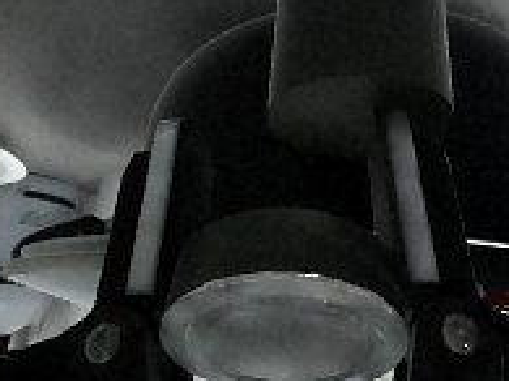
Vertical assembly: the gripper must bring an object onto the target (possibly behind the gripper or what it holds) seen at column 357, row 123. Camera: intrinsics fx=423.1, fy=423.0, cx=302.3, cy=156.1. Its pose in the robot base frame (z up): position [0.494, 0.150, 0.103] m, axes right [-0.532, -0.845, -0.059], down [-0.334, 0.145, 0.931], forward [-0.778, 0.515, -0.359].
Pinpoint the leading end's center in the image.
(287, 280)
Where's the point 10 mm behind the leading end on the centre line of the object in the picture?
(284, 331)
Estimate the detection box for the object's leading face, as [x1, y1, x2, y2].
[177, 207, 396, 332]
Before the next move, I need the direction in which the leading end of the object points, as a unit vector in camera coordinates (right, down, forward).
[0.02, -0.66, 0.75]
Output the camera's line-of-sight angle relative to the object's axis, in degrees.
57
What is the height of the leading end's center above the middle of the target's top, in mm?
34.7
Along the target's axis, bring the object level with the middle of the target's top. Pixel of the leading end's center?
(298, 115)
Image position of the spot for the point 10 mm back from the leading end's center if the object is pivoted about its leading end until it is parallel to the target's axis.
(282, 338)
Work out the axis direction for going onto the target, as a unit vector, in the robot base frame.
[0.00, 0.00, -1.00]
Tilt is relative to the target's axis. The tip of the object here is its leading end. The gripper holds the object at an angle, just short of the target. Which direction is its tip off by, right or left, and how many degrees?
Left, 3 degrees
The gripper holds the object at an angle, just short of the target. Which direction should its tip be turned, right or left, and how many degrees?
Right, 3 degrees
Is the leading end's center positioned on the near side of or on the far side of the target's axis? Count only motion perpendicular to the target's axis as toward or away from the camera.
near side
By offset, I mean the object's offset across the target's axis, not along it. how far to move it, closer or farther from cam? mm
farther, 3.1 mm
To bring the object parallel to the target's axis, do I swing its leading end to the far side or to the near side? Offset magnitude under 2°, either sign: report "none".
near side
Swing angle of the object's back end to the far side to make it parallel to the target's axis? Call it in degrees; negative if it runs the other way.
28
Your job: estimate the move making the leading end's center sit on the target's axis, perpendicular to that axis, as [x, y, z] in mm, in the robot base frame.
[-9.2, -9.6, 0.0]
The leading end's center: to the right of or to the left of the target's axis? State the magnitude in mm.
12.9 mm left
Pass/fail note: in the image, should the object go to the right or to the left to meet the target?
To the right
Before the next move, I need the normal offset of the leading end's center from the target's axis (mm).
13.3
